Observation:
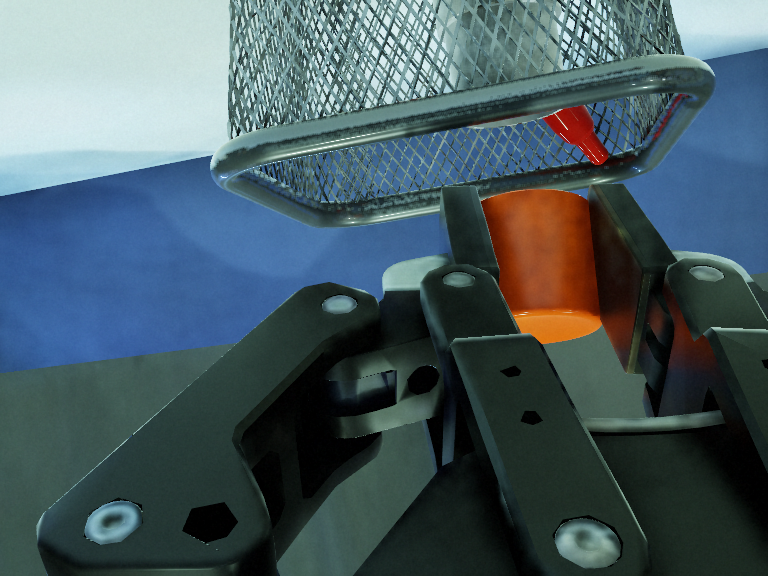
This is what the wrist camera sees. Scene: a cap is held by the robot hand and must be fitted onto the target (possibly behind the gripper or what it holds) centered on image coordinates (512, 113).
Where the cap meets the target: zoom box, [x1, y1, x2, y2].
[300, 0, 710, 410]
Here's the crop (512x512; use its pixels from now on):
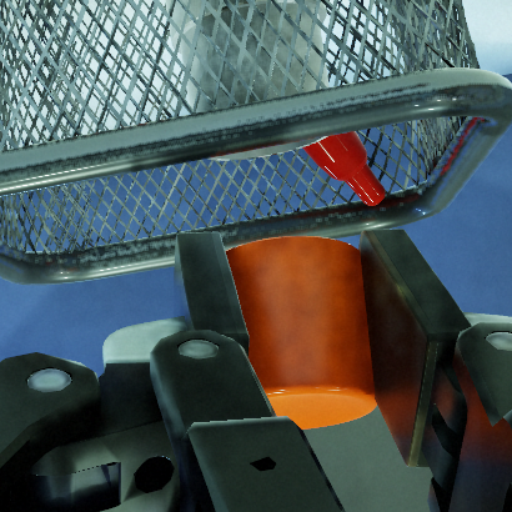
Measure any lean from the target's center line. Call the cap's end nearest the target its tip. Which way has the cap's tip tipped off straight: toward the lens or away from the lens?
Away from the lens, by 14.9°.
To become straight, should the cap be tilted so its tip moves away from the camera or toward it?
It should be tilted so its tip moves toward the camera.
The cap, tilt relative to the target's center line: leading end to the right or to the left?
right
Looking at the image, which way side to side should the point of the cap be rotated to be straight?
Left
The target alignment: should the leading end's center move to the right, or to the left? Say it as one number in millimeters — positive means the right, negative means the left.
0
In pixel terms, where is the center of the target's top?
(265, 141)
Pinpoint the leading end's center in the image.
(281, 268)
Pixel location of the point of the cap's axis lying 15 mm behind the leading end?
(289, 352)
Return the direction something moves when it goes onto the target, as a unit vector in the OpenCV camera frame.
[-0.14, -0.99, 0.06]
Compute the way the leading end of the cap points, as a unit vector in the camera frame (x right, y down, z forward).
[-0.03, -0.95, 0.30]
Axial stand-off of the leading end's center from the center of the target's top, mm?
22 mm
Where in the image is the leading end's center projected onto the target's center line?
(284, 268)
